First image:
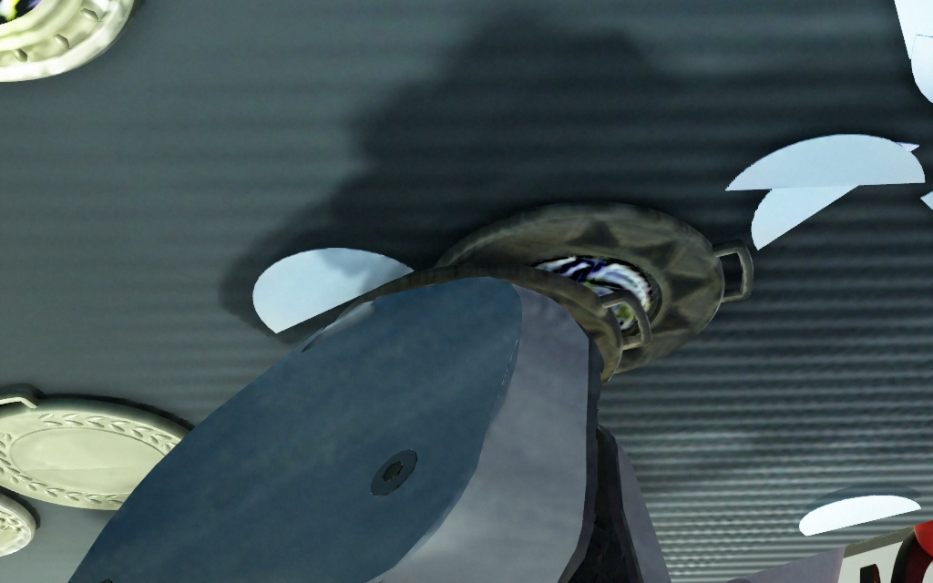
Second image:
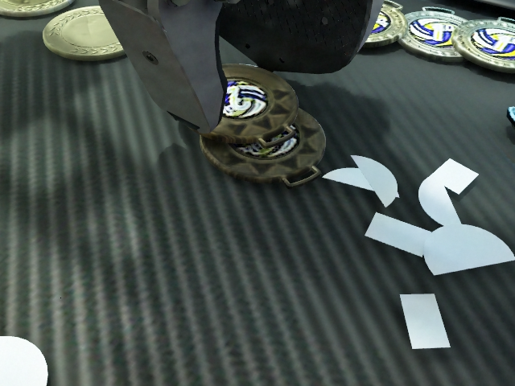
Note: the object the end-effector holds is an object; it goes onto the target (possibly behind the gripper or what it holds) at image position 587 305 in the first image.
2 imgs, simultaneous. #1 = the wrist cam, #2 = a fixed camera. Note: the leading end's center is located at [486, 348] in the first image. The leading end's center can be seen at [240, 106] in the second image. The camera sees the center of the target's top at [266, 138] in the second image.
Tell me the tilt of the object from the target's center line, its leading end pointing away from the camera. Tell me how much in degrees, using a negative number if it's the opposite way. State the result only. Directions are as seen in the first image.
1
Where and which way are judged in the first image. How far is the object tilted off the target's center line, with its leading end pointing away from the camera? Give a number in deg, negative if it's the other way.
1
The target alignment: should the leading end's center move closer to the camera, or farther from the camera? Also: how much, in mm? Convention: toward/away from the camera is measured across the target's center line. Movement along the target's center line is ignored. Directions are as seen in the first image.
3.3 mm closer
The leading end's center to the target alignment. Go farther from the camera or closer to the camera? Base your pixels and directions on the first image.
Closer
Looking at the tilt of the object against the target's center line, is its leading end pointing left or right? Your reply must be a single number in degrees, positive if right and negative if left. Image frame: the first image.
-2
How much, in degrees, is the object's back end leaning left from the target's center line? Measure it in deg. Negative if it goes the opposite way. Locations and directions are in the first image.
-2
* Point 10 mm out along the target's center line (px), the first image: [595, 374]
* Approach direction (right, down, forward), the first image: [-0.03, -0.82, 0.57]
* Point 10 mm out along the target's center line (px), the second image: [268, 111]
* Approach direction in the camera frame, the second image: [-0.04, 0.70, 0.71]
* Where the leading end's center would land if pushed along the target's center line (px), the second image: [239, 114]
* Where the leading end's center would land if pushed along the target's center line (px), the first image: [485, 327]
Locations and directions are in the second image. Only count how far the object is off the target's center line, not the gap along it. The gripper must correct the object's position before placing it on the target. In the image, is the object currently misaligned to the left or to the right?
To the left
